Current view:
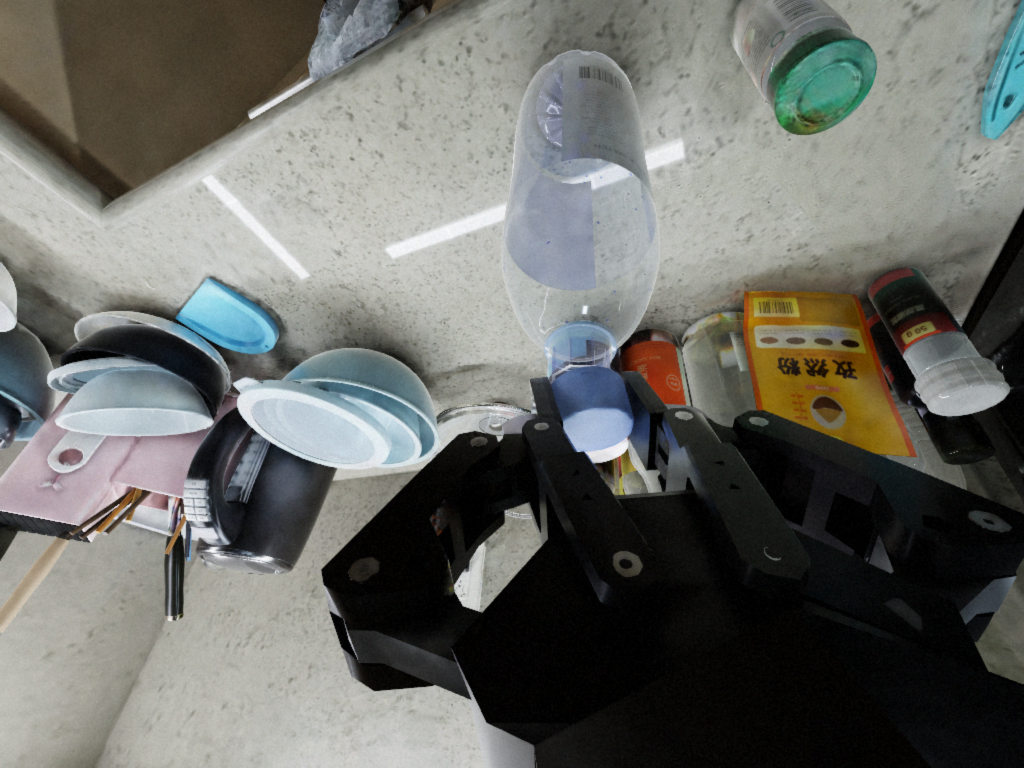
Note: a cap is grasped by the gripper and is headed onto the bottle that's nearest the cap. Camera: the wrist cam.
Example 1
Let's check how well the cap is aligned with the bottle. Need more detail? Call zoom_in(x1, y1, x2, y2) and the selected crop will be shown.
zoom_in(520, 310, 670, 460)
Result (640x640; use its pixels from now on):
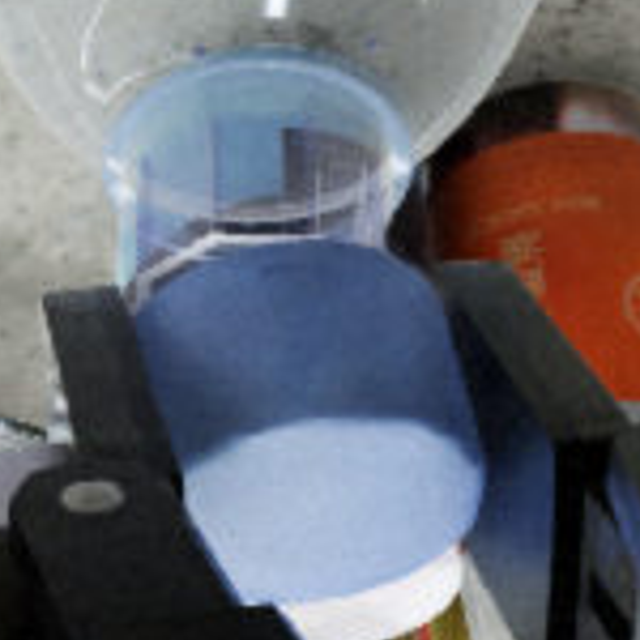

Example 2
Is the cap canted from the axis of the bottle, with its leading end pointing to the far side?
Yes

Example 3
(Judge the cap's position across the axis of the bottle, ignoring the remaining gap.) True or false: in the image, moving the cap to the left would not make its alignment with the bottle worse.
True

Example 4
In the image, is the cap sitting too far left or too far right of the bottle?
Right

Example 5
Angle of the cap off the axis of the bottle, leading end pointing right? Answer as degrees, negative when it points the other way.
-8.4

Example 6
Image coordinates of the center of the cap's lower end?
[279, 350]

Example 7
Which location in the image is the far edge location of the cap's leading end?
[282, 447]

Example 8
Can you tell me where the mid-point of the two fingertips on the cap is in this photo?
[270, 371]

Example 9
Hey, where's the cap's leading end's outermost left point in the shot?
[115, 371]

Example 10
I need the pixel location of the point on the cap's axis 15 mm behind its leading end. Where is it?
[308, 483]

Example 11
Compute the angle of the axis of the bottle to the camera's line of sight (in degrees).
53.8°

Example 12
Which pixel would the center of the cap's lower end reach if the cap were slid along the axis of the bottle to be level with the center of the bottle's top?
[278, 298]

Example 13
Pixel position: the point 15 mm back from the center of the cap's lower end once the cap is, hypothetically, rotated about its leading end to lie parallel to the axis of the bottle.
[282, 492]
